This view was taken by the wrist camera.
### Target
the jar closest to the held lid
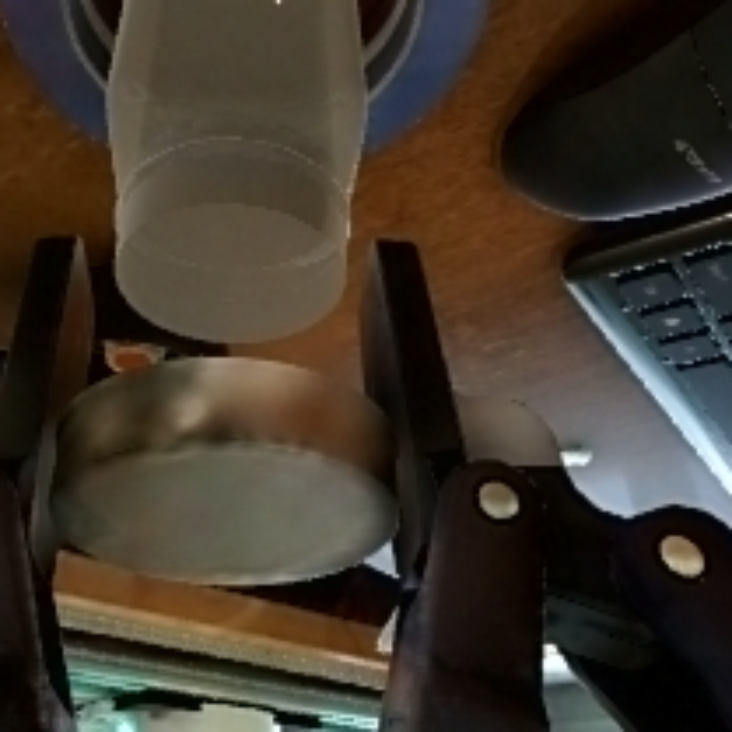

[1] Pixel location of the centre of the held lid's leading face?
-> (226, 449)
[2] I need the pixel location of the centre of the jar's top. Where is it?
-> (230, 282)
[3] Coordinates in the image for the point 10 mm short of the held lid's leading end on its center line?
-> (223, 522)
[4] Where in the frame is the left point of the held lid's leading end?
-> (57, 443)
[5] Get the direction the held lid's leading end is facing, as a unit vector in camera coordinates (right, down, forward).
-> [0.02, -0.75, 0.66]
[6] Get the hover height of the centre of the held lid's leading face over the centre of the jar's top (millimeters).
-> 28.4 mm
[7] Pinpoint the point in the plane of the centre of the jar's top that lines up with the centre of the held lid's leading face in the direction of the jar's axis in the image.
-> (233, 281)
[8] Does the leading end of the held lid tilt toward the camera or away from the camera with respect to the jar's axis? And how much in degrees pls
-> Away, 3 degrees
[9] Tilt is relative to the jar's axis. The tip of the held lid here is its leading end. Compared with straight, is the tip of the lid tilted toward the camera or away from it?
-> The tip is tilted 3° away from the camera.
